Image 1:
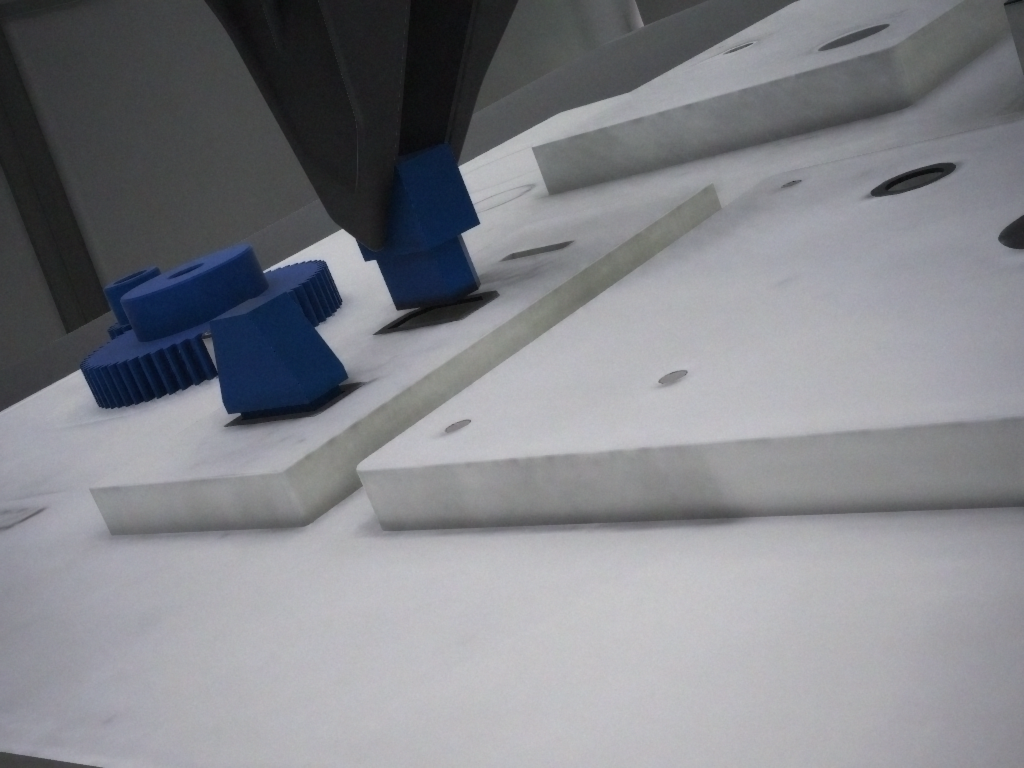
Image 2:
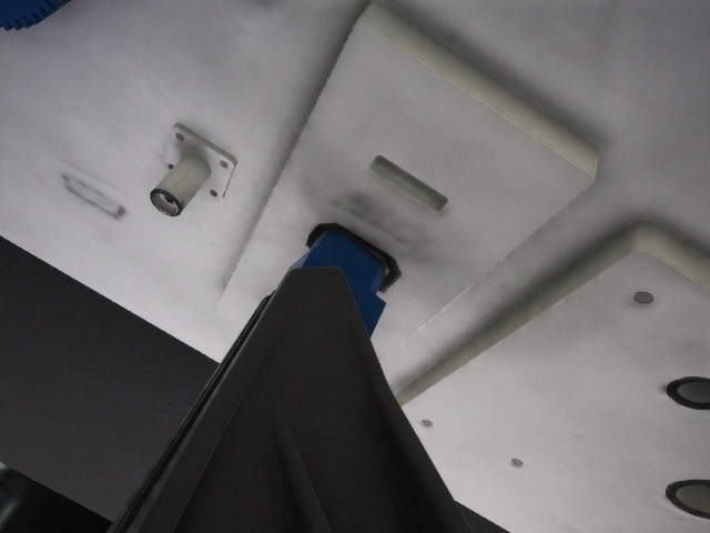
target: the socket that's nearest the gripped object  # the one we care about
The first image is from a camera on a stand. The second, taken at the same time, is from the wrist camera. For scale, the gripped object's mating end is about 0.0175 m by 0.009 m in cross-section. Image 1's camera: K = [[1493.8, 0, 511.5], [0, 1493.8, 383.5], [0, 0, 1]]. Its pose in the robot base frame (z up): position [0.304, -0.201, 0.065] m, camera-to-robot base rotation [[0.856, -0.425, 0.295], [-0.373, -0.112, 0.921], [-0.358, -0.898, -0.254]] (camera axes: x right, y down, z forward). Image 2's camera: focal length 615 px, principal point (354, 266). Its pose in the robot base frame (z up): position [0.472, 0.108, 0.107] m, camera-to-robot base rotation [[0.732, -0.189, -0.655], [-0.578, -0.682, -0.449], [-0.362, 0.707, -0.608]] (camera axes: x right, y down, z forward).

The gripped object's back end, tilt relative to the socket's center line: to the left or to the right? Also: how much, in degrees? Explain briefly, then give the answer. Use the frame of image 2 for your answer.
Leading end at (354, 254)
10 mm back along its center line: (337, 284)
If it were straight, that would be at (338, 285)
The difference has a component of 0.6 px to the left
At about 4.46 px/mm, that's 0.6 / 4.46 = 0.1 mm
Its back end leans asin(0.1 / 10) = 1° that way, so its leading end points to the right
Answer: Left, 1°
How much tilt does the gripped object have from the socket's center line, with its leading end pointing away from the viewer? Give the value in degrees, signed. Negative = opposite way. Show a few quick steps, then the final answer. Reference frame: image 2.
If it were straight, the gripped object would be seen about 52° from end-on
It's seen about 51° from end-on
Its back end leans 52 - 51 = 1° toward the viewer, so its leading end points away from the viewer
Answer: 1
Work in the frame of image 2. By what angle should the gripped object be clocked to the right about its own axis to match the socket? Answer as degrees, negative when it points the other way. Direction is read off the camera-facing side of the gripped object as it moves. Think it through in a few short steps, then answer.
Across its leading end, its midline runs from (325, 231) to (382, 276)
Matched to the socket, that would run from (322, 234) to (385, 274)
So it's rolled about 10° to the right
Answer: -10
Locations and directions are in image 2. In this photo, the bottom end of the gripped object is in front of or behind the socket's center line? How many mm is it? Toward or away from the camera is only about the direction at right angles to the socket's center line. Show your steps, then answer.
Image 2: leading end at (354, 254), socket at (354, 255)
Image 1: leading end at (443, 296), socket at (440, 311)
Let g be the gap along the axis, d the offset away from image 2's camera, and s the offset to the right in image 2
s ≈ -0.2 mm
In image 2 it looks -0.2 mm out along the axis: 0.78 g + 0.62 d = -0.2
In image 1 it looks 2.2 mm out along the axis: 0.98 g - 0.15 d - 0.12 s = 2.2
Solving: g = 1.8 mm, d = -2.6 mm
Answer: In front, 2.6 mm
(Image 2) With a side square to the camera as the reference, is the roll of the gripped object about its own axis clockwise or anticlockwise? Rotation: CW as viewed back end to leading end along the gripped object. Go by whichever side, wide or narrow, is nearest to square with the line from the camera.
Clockwise
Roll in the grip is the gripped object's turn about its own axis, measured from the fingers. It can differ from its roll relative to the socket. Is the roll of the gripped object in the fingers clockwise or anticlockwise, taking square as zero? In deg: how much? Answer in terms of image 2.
Clockwise, 3°
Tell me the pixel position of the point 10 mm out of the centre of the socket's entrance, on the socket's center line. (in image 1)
(418, 258)
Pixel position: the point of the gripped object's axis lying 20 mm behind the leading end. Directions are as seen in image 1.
(400, 189)
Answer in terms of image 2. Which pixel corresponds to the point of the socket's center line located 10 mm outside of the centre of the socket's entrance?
(338, 285)
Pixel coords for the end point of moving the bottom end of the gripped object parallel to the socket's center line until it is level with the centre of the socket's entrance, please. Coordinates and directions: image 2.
(356, 248)
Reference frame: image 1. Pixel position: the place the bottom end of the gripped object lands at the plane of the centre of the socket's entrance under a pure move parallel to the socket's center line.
(447, 306)
